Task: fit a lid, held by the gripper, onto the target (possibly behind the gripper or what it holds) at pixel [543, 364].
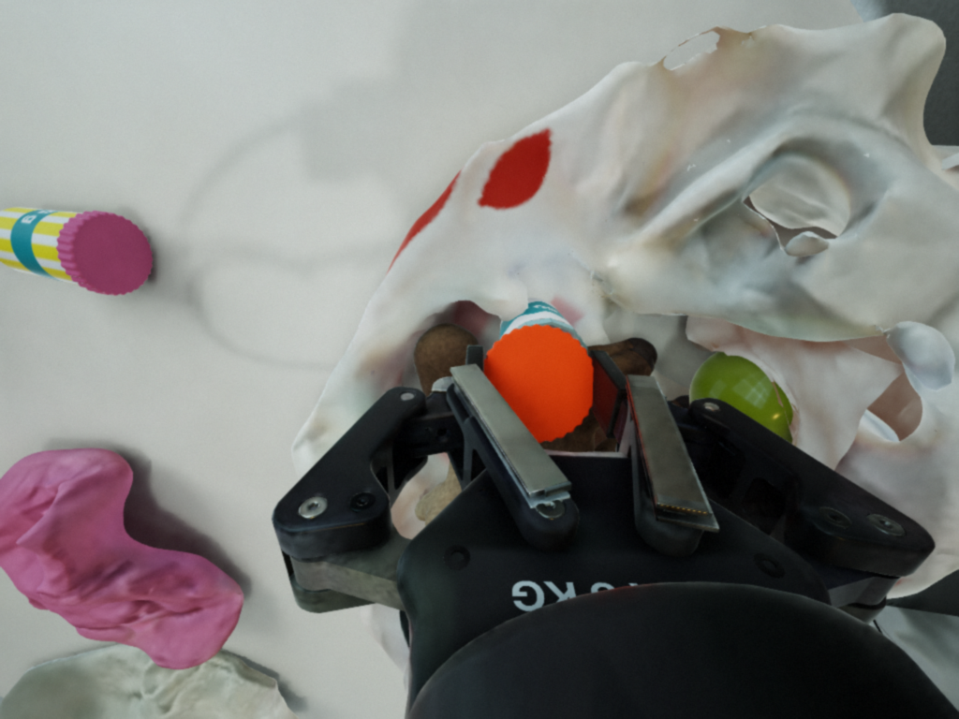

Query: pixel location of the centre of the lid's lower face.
[535, 382]
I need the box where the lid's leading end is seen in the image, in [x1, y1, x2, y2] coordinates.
[478, 326, 591, 439]
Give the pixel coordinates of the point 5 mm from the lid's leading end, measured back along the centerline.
[537, 383]
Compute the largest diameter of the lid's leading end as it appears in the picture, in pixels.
115
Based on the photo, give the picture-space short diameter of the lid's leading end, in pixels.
113
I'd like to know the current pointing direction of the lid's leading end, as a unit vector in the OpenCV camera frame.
[-0.03, 0.02, 1.00]
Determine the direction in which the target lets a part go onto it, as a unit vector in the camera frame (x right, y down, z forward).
[0.00, -0.45, 0.89]
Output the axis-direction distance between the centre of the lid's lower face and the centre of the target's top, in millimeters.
20
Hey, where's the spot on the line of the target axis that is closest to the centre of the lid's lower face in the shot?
[550, 385]
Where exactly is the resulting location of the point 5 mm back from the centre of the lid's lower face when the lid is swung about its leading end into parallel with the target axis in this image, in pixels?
[537, 388]
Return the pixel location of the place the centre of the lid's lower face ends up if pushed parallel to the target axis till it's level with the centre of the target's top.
[529, 362]
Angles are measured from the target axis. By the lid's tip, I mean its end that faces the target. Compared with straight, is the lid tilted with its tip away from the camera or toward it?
It's tilted with its tip away from the camera.
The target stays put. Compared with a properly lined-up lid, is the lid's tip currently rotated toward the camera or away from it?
The tip is rotated 26° away from the camera.
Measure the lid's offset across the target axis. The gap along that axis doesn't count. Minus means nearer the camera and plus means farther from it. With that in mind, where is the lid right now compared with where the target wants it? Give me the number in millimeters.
-4 mm
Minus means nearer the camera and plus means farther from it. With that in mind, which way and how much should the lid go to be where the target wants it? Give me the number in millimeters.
+4 mm
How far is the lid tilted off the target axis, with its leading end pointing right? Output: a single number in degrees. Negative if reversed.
-10
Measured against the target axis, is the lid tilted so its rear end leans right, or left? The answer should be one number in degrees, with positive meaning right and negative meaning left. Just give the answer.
10
